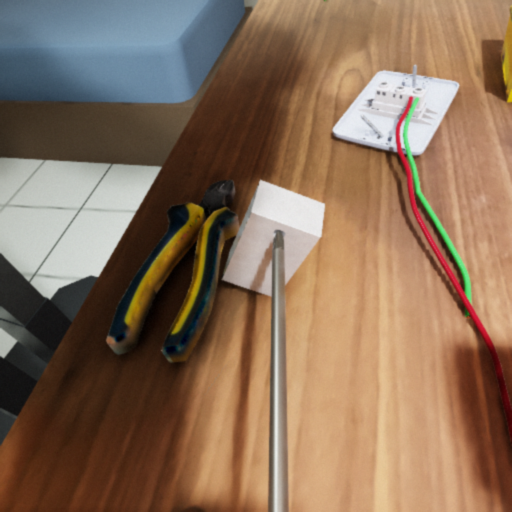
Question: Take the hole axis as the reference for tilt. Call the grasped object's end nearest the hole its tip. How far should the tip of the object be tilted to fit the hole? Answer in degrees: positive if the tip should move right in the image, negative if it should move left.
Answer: +8°
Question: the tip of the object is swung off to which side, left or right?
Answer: left
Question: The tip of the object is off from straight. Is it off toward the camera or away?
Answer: away
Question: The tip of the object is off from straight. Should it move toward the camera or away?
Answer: toward
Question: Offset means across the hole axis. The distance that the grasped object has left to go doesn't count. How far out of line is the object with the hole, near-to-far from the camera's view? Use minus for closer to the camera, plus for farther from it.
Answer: -5.2 mm
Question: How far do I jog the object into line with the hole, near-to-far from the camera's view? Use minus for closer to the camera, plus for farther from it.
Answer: +5.2 mm
